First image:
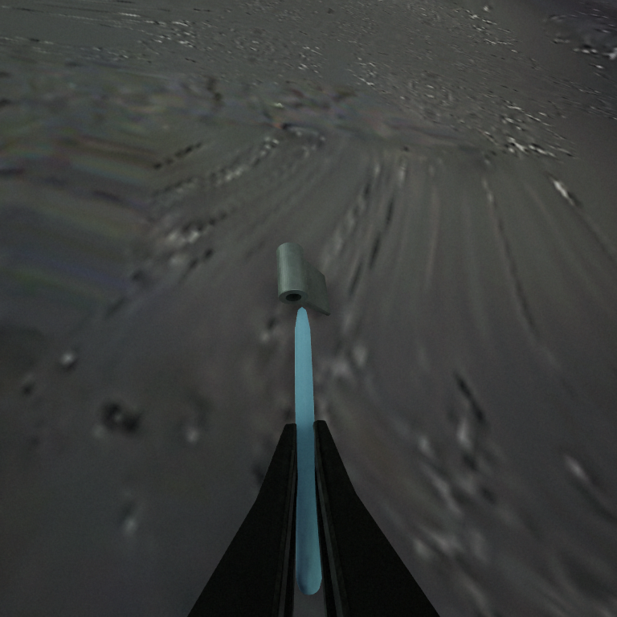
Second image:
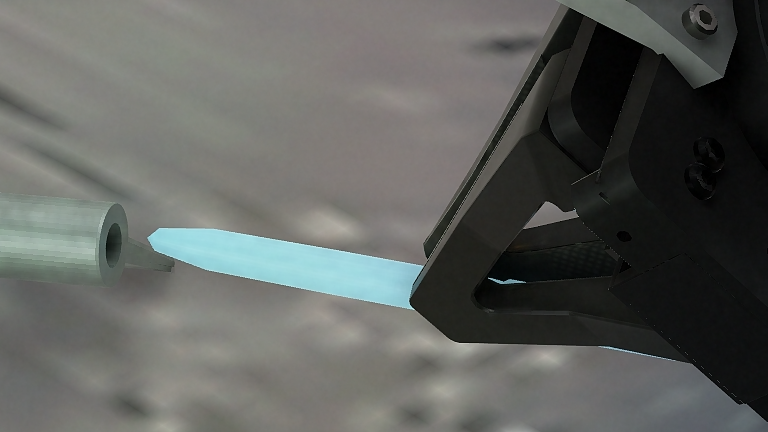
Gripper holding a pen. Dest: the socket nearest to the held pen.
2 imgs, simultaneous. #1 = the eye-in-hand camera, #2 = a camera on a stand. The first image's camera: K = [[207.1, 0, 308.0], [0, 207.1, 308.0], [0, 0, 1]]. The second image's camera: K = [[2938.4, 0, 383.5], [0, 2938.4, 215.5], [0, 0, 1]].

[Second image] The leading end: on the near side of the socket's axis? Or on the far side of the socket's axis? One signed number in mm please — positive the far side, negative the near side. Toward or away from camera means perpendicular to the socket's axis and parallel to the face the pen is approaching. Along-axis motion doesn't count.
4
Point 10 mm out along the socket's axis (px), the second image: (162, 249)
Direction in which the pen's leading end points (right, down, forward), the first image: [-0.04, -0.93, 0.37]
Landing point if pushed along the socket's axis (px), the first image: (301, 298)
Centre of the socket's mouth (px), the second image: (113, 245)
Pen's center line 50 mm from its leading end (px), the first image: (304, 407)

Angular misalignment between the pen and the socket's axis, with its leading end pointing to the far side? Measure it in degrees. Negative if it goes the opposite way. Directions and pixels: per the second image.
-1
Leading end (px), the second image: (147, 237)
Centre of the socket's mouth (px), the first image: (293, 297)
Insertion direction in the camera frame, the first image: [-0.10, -0.90, 0.43]
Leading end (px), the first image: (301, 306)
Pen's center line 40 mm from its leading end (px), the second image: (344, 274)
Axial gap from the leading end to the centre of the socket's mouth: 5 mm

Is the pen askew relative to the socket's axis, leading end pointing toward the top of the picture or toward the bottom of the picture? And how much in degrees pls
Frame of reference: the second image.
Up, 5°

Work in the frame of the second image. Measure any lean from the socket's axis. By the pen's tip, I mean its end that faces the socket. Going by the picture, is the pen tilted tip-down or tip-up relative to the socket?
tip-up

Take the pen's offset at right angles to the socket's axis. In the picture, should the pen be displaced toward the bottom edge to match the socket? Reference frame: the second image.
Yes

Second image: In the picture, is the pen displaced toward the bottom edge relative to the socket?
No
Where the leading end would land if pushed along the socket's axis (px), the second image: (121, 235)
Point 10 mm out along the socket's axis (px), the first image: (294, 314)

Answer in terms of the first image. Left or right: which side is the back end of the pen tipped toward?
Left

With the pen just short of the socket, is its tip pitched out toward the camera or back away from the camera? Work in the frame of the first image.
Out toward the camera

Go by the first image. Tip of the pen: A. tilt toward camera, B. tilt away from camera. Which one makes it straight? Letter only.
B
